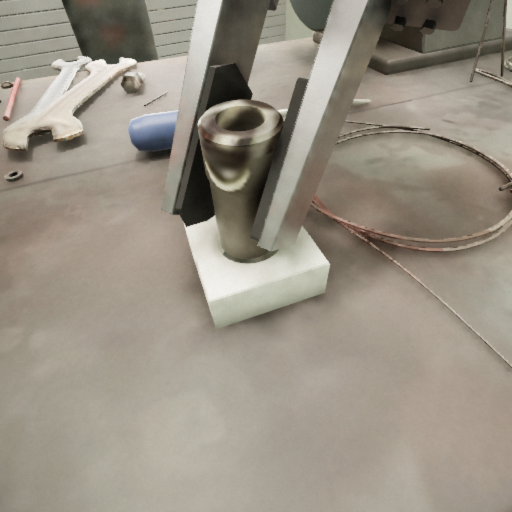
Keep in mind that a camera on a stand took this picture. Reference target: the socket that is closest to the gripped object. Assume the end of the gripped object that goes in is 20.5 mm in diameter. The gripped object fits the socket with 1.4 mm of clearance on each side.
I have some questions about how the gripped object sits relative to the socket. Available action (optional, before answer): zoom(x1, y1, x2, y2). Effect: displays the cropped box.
zoom(110, 90, 350, 330)
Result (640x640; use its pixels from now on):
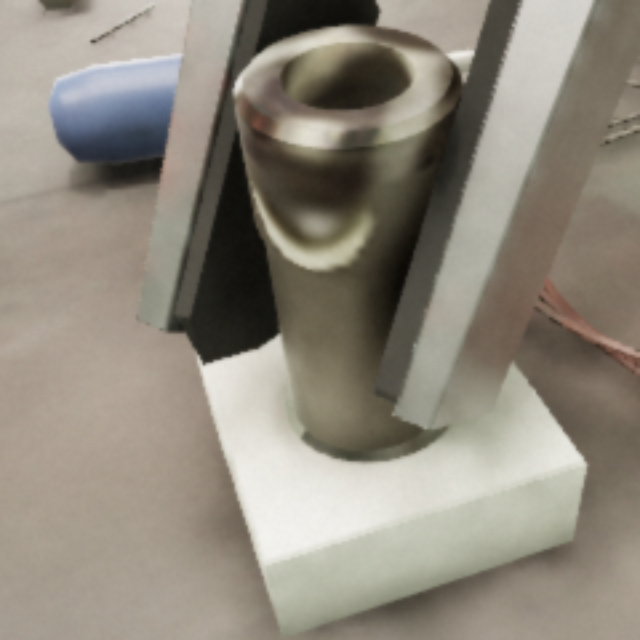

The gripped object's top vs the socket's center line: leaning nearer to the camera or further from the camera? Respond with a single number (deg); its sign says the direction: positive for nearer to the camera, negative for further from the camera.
4

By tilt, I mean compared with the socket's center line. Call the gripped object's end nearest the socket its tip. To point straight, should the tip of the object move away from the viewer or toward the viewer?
toward

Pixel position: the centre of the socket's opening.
[371, 398]

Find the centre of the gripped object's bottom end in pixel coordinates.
[367, 391]

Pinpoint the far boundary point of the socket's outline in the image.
[367, 343]

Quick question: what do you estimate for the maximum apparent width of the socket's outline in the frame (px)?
173

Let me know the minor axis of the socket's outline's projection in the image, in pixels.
118

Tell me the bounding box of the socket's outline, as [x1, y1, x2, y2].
[285, 343, 458, 462]

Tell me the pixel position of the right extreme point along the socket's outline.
[457, 392]

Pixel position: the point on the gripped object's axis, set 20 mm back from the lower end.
[358, 275]

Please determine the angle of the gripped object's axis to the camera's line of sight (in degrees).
43

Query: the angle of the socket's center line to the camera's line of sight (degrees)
47

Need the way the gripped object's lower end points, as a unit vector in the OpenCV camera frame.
[0.03, 0.63, 0.78]

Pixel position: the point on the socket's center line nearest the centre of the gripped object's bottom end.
[371, 392]

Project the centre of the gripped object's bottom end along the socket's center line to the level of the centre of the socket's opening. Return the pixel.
[368, 398]
